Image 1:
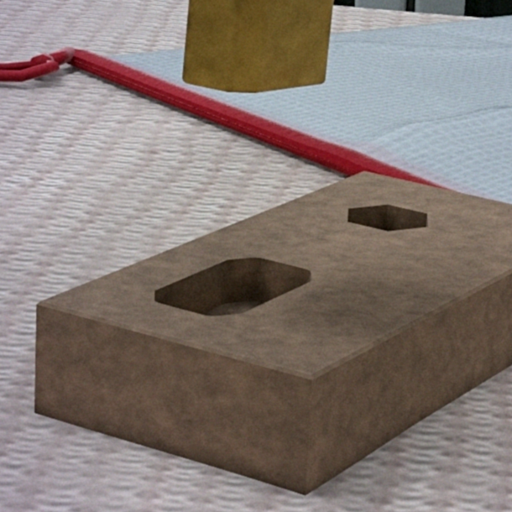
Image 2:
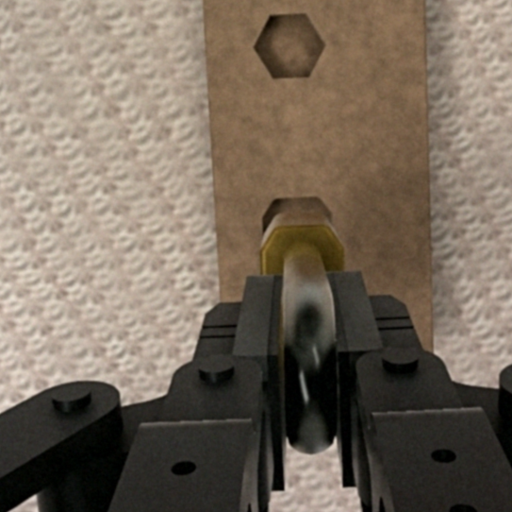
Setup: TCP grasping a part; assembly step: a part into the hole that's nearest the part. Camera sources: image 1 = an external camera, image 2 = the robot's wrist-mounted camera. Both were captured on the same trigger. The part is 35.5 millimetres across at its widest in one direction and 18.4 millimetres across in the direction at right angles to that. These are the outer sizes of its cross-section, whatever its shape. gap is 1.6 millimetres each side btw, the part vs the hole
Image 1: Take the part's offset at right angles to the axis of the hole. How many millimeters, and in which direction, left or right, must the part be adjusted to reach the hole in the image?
2.2 mm, left
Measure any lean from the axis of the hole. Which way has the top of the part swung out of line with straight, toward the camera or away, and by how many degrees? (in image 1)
Away from the camera, 5°
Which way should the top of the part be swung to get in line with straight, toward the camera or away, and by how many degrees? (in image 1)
Toward the camera, 5°
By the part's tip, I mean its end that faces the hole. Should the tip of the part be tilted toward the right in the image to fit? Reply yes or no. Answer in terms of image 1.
yes
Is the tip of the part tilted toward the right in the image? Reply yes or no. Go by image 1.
no
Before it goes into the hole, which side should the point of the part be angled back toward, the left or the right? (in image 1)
It should be angled back toward the right.
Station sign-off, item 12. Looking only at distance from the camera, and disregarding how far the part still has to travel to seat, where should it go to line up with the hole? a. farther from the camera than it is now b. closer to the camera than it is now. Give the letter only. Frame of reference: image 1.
b
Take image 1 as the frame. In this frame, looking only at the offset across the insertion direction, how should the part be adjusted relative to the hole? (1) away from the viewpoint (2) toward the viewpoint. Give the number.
2
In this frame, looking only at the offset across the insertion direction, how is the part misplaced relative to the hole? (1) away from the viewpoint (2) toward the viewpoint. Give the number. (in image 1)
1
